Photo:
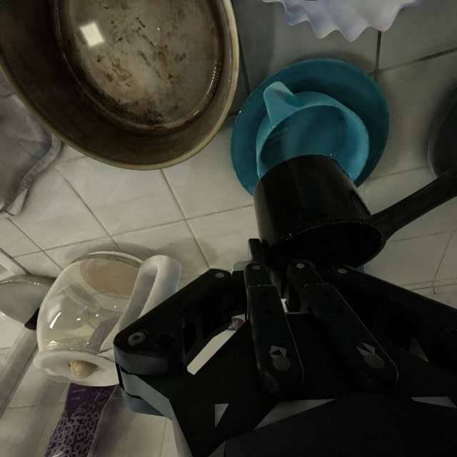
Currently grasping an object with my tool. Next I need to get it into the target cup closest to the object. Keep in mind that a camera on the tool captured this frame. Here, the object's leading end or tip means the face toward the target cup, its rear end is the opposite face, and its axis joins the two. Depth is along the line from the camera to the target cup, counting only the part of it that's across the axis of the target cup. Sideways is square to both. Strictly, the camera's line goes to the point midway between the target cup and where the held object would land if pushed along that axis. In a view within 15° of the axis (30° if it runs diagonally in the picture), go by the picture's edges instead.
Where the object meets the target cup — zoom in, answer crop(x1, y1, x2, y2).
crop(130, 50, 400, 320)
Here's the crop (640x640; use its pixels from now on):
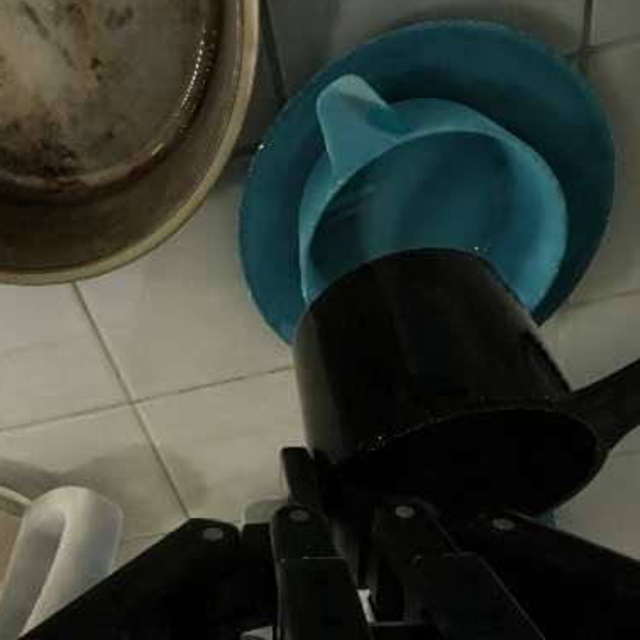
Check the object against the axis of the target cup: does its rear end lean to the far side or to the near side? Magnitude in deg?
14° to the far side
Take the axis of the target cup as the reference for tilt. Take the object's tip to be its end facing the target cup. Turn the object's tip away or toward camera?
away
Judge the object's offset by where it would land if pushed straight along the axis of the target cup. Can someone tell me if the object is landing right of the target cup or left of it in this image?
It's landing left of it.
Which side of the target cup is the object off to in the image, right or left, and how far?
Left, 18 mm
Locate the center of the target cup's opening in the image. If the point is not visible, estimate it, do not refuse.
(431, 264)
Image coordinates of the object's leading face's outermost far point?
(425, 385)
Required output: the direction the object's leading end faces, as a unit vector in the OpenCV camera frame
[-0.10, -0.80, 0.59]
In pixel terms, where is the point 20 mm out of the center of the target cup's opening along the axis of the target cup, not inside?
(445, 292)
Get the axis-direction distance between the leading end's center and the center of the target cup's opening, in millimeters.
36
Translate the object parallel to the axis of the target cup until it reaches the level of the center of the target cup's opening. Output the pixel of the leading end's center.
(378, 277)
